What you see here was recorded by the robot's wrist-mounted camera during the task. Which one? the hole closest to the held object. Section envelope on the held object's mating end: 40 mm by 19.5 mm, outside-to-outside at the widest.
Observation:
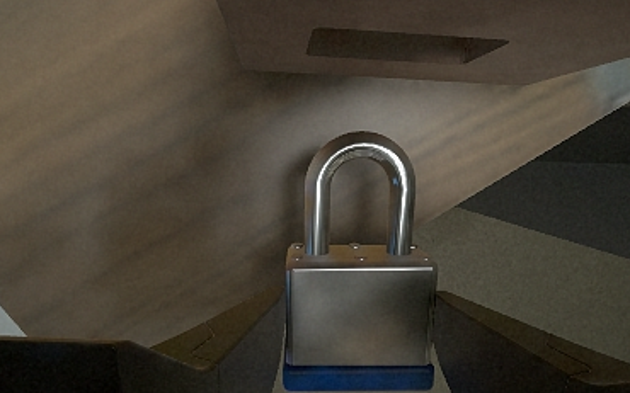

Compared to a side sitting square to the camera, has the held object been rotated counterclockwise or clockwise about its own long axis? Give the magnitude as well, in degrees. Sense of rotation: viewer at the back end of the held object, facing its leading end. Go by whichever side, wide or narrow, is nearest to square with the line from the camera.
Clockwise, 10°
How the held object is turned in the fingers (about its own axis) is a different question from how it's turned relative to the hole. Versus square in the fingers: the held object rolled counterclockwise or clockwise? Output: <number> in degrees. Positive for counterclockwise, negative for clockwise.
-4
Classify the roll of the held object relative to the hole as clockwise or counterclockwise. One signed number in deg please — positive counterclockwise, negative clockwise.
4
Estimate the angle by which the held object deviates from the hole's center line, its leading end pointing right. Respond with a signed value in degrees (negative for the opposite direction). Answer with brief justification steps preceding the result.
Leading end at (362, 130)
50 mm back along its center line: (355, 308)
If it were straight, that would be at (349, 308)
The difference has a component of 6.0 px right
At about 3.48 px/mm, that's 6.0 / 3.48 = 1.7 mm
Its back end leans asin(1.7 / 50) = 2° that way, so its leading end points left
=> -2
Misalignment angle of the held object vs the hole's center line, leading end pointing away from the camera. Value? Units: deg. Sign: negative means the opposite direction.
-1
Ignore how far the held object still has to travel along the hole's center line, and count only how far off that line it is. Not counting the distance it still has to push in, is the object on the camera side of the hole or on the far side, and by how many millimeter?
On the far side, 6.5 mm.
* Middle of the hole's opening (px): (398, 48)
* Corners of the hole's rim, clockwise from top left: (313, 26), (514, 40), (462, 65), (305, 55)
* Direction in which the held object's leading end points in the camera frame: [0.00, -0.98, -0.21]
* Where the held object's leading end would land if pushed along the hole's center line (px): (367, 56)
